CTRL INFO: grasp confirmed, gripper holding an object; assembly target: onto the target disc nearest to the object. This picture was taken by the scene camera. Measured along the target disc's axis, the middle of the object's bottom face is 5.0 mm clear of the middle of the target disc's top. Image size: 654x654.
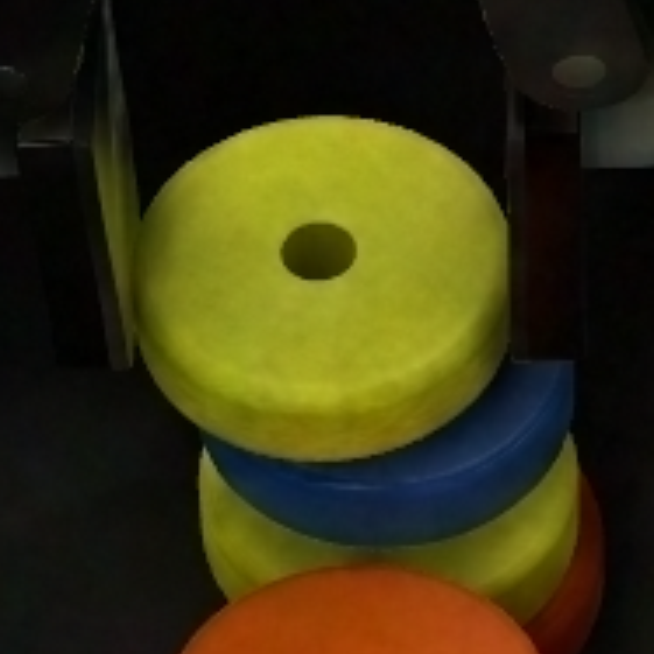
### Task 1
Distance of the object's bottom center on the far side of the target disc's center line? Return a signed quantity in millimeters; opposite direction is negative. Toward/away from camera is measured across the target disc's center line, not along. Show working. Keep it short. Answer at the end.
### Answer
Bottom at [326, 319], target disc at [383, 339]
Gap along the axis ≈ 5.0 mm
Pushed straight on, it lands at [328, 352]
Its miss has a component of 10.2 px towards the camera
Scale that way ≈ 7.91 px/mm
Offset = 10.2 / 7.91 = 1.3 mm
Answer: -1.3
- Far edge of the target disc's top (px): [377, 195]
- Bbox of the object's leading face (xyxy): [138, 175, 515, 469]
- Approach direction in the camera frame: [0.00, 0.64, 0.77]
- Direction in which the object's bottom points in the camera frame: [0.03, 0.63, 0.78]
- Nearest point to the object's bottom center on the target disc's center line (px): [382, 307]
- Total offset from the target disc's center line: 5.6 mm
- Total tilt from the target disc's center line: 2°
